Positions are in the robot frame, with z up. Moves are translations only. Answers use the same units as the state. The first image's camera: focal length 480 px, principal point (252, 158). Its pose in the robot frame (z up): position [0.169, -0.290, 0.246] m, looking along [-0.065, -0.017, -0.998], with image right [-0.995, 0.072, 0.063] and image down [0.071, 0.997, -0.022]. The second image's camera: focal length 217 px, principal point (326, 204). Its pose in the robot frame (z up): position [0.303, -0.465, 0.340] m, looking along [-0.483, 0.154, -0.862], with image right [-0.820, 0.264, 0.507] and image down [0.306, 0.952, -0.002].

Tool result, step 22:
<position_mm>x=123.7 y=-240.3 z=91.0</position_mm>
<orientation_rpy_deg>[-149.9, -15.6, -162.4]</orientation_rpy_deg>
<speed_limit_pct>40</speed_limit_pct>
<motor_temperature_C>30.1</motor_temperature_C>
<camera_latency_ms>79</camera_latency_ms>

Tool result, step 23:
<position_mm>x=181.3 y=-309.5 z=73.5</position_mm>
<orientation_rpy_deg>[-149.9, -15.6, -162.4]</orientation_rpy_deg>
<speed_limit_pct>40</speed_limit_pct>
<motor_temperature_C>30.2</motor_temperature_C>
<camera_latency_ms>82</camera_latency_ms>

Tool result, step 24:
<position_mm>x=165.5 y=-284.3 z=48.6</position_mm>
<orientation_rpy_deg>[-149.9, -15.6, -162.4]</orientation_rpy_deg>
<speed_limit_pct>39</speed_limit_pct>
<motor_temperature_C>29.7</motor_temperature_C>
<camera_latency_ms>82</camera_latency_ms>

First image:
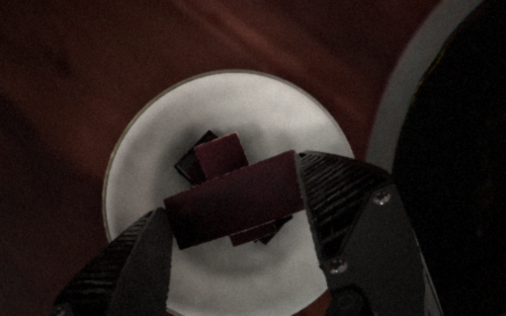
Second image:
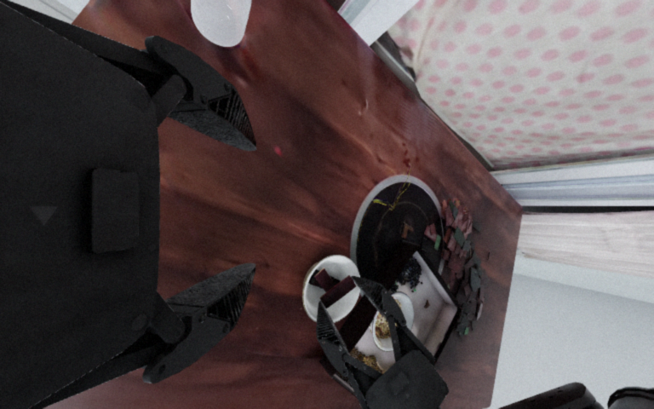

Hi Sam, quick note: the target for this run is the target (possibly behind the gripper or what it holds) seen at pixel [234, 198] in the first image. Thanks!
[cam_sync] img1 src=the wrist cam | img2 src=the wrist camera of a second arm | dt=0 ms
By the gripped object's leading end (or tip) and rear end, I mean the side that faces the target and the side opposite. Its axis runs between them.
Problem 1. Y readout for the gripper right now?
-284.3 mm
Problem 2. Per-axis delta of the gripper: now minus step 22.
x=41.8 y=-44.0 z=-42.4
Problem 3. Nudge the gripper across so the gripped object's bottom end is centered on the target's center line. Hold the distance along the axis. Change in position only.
x=0.8 y=-0.5 z=0.0
